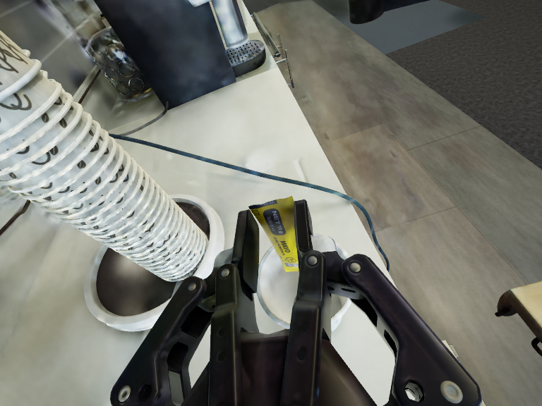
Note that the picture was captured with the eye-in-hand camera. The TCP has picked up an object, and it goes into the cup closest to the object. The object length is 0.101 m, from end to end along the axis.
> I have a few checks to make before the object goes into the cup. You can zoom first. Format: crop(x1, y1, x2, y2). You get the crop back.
crop(230, 210, 410, 390)
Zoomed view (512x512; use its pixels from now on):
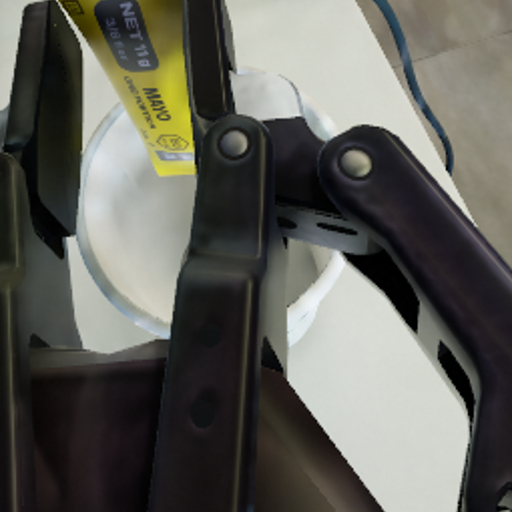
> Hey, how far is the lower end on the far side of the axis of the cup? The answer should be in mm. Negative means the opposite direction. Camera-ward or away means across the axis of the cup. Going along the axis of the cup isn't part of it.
4
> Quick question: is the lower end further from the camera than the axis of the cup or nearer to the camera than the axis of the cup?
Further
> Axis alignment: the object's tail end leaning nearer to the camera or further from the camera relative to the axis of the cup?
Further
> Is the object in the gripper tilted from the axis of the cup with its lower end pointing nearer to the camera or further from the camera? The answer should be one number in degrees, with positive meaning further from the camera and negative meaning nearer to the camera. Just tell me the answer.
-3.3
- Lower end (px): [204, 173]
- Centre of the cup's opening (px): [207, 186]
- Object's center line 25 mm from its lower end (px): [187, 136]
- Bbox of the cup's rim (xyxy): [83, 71, 345, 331]
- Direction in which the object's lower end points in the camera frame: [0.29, 0.63, 0.72]
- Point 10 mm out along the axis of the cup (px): [202, 174]
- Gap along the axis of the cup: 1 mm
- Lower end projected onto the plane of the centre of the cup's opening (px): [204, 174]
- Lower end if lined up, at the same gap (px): [207, 185]
